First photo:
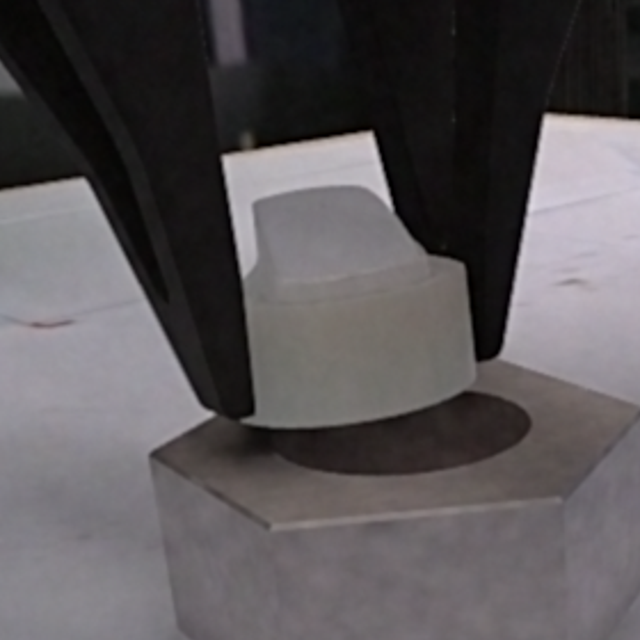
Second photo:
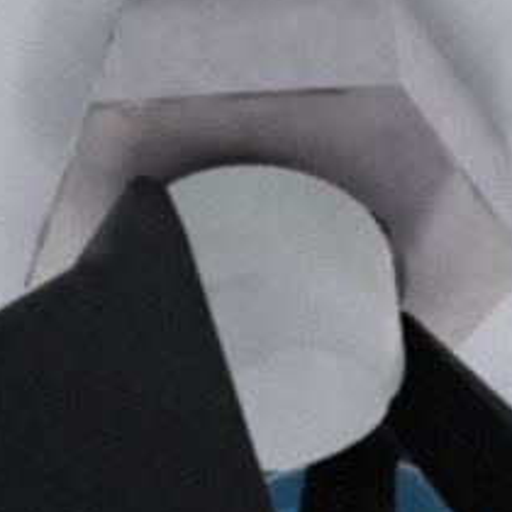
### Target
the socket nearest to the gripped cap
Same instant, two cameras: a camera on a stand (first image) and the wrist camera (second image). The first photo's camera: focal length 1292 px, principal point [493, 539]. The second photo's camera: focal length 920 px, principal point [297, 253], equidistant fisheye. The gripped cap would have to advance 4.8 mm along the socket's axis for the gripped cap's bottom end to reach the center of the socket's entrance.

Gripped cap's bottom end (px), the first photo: [354, 390]
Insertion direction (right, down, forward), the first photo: [0.05, 0.91, 0.41]
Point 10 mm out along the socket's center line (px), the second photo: [266, 345]
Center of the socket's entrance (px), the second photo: [270, 281]
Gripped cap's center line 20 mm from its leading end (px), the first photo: [328, 233]
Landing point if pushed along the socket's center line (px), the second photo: [256, 248]

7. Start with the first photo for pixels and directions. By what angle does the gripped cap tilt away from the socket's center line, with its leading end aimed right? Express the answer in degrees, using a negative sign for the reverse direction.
4

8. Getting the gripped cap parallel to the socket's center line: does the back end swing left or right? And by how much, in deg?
Right, 4°
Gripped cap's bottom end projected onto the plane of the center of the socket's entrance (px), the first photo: [357, 426]
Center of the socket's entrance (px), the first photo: [402, 428]

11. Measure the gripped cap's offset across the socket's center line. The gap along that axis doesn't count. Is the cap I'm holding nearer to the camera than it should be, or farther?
It's farther than it should be.
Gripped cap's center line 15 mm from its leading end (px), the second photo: [247, 377]

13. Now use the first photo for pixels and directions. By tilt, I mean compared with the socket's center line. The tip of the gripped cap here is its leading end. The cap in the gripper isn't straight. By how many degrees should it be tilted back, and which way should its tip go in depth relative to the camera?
3°, tip away from the camera

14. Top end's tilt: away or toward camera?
away
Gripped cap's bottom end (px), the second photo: [254, 278]

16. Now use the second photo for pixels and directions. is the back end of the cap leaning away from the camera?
no

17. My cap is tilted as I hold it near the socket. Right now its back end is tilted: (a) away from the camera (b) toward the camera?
b
